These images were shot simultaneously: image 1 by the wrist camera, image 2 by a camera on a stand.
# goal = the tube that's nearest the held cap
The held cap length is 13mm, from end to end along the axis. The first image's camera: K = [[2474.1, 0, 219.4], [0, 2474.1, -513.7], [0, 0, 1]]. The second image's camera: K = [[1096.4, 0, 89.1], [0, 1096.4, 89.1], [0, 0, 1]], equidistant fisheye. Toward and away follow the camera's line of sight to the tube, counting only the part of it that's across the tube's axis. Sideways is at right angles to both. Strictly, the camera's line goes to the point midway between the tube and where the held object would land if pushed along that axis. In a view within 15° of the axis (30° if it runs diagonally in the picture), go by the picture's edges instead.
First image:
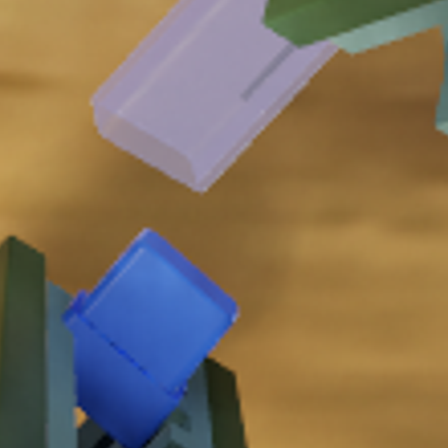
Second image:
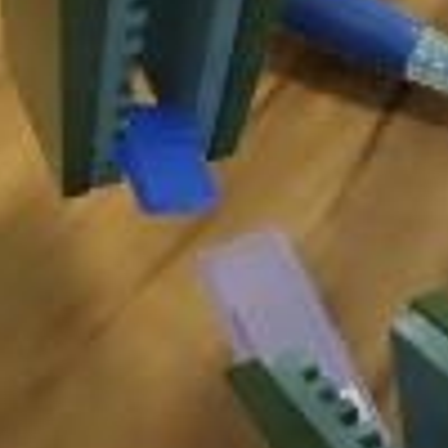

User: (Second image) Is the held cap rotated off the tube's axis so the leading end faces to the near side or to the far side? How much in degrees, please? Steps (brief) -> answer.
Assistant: Leading end at (181, 206)
10 mm back along its center line: (150, 133)
If it were straight, that would be at (150, 138)
The difference has a component of 4.9 px to the near side
At about 4.92 px/mm, that's 4.9 / 4.92 = 1.0 mm
Its rear end leans asin(1.0 / 10) = 6° that way, so its leading end points to the far side
Answer: 6 degrees to the far side

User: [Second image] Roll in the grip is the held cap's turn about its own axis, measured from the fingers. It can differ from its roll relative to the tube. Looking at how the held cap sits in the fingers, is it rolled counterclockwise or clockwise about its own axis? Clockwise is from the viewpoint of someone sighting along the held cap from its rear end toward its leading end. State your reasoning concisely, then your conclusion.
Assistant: Across its leading end, its midline runs from (147, 207) to (214, 204)
Square in the fingers, that would run from (142, 216) to (220, 196)
So it's rolled about 21° counterclockwise
Answer: Counterclockwise

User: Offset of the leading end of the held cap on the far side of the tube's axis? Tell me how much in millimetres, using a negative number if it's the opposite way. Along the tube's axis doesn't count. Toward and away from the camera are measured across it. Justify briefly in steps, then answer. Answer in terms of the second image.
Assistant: The second image: leading end at (181, 206), tube at (237, 247)
The first image: leading end at (191, 272), tube at (147, 145)
Let g be the gap along the axis, d the offset away from the second image's camera, and s the offset to the right in the second image
s ≈ -3.7 mm
In the second image it looks 6.8 mm out along the axis: 0.89 g - 0.46 d - 0.01 s = 6.8
In the first image it looks 8.7 mm across the axis (right is positive): -0.73 d - 0.69 s = 8.7
Solving: g = 3.2 mm, d = -8.4 mm
Answer: -8.4

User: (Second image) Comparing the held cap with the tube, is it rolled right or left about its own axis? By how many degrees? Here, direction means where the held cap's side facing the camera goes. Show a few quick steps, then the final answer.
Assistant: Across its leading end, its midline runs from (147, 207) to (214, 204)
Matched to the tube, that would run from (142, 218) to (220, 193)
So it's rolled about 29° right
Answer: 29 degrees right

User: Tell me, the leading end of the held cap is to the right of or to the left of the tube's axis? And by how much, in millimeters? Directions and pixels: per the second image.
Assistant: 3.7 mm left

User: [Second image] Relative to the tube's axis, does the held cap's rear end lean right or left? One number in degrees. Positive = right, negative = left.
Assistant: +2
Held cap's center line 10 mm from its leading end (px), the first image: (107, 371)
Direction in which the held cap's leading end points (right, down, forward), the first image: [0.62, -0.77, -0.11]
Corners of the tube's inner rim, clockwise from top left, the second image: (199, 252), (276, 225), (273, 242), (199, 268)
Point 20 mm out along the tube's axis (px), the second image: (174, 119)
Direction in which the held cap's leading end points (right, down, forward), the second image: [0.32, 0.78, -0.53]
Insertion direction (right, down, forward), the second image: [0.32, 0.72, -0.62]
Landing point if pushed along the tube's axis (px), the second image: (192, 229)
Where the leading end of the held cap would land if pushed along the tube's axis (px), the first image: (219, 242)

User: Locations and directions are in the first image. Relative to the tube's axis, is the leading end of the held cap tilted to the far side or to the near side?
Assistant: Far side

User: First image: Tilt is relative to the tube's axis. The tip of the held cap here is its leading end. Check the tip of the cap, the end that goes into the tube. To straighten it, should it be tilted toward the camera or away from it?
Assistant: Toward the camera
